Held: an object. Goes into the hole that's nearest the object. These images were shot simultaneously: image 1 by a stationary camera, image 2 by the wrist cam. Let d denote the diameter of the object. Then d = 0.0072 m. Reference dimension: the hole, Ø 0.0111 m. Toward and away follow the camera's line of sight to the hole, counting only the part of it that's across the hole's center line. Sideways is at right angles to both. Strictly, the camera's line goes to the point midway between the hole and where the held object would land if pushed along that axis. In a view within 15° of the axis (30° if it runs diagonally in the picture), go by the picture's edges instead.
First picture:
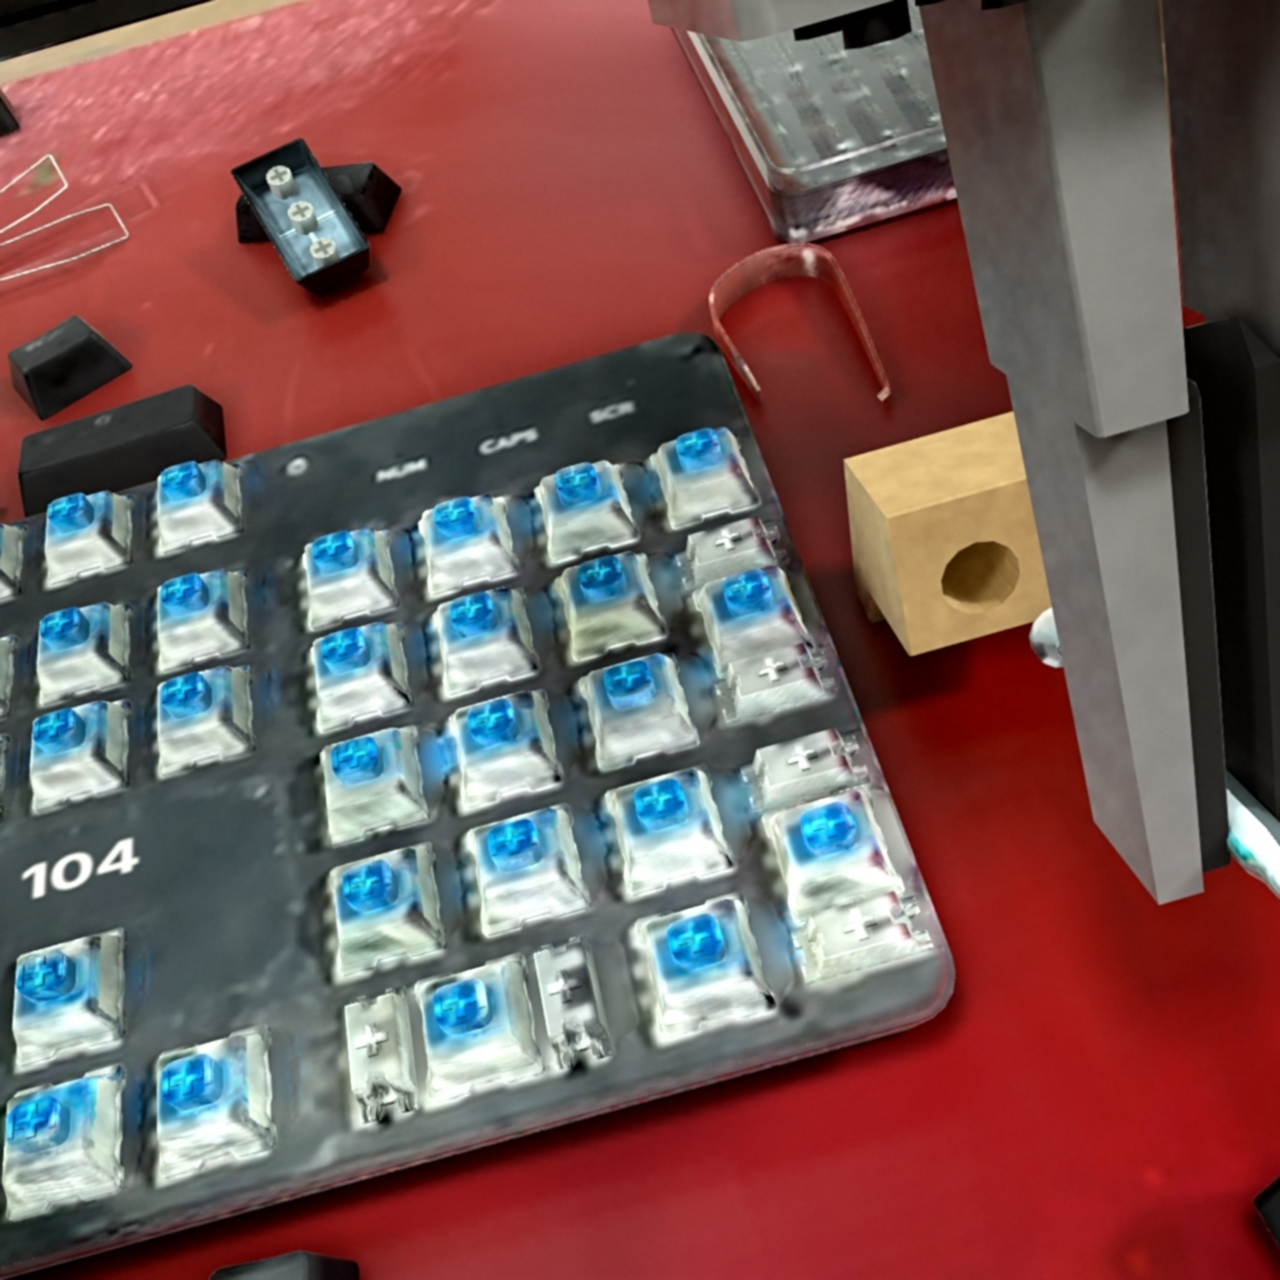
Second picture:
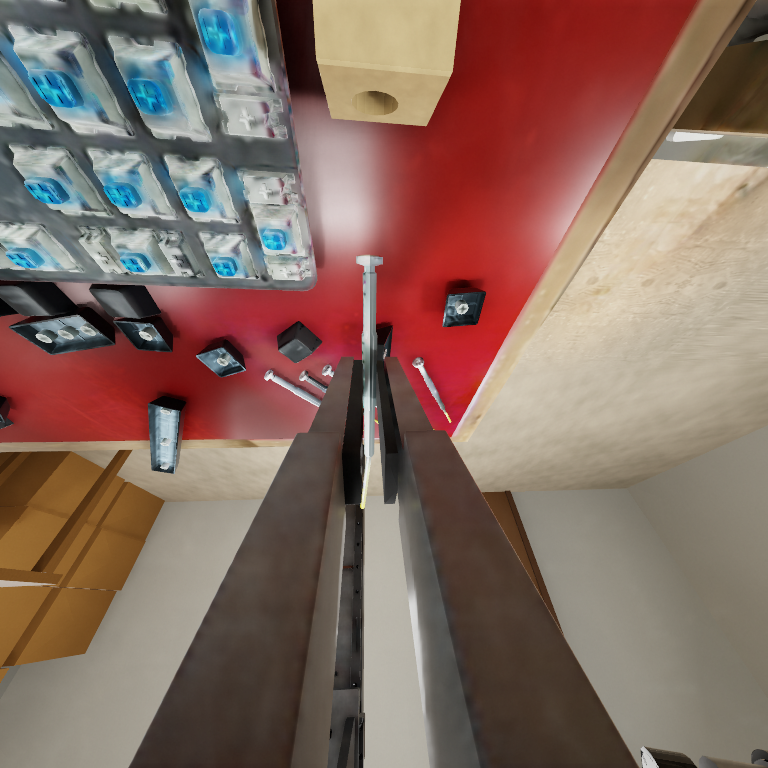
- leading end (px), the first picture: [1058, 631]
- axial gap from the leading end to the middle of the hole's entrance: 31.7 mm

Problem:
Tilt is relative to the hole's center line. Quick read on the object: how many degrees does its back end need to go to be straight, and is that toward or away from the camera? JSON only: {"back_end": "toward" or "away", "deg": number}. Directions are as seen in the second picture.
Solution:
{"back_end": "away", "deg": 3}

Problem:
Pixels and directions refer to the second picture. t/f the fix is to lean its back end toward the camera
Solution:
false
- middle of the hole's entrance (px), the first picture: [980, 577]
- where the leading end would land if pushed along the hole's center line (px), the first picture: [965, 522]
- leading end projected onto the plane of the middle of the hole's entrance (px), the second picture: [371, 81]

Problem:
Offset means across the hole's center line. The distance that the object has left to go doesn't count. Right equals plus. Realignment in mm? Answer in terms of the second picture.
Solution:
0.8 mm
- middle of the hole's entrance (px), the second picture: [375, 104]
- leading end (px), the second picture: [369, 255]
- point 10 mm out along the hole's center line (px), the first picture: [1006, 610]
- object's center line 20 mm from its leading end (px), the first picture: [1134, 715]
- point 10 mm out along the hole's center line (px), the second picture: [374, 159]

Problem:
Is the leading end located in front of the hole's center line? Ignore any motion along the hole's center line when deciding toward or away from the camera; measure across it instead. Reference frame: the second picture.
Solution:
yes

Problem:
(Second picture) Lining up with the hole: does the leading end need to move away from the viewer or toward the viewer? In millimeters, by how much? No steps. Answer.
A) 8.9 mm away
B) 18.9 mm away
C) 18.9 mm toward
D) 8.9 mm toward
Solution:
A

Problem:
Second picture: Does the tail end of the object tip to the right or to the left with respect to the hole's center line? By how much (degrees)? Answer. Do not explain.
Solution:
0°
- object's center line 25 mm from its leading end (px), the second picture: [368, 346]
